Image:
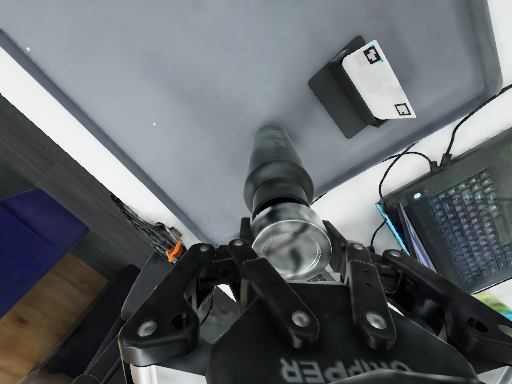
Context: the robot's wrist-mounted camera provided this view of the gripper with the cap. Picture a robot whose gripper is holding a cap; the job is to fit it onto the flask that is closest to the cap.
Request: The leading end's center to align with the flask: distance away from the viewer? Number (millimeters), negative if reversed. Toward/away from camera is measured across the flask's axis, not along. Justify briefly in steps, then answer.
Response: Leading end at [285, 234], flask at [282, 220]
Gap along the axis ≈ 12.6 mm
Pushed straight on, it lands at [284, 224]
Its miss has a component of 4.6 px away from the viewer
Scale that way ≈ 1.01 px/mm
Offset = 4.6 / 1.01 = 4.6 mm
Answer: -4.6
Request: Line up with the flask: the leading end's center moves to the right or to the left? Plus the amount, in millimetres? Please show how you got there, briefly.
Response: Leading end at [285, 234], flask at [282, 220]
Gap along the axis ≈ 12.6 mm
Pushed straight on, it lands at [284, 224]
Its miss has a component of 1.3 px to the right
Scale that way ≈ 1.23 px/mm
Offset = 1.3 / 1.23 = 1.1 mm
Answer: left, 1.1 mm
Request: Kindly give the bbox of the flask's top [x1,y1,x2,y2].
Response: [252, 193, 312, 243]
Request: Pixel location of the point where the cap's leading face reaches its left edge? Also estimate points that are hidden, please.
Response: [249, 240]
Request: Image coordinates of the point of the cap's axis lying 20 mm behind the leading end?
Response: [290, 253]
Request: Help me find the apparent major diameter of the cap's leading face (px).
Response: 75 px
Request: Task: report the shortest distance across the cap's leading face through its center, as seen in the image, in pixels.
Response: 59 px
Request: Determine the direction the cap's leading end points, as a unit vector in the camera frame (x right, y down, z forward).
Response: [-0.02, -0.45, 0.89]
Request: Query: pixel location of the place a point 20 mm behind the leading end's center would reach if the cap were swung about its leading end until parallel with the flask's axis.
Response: [289, 253]
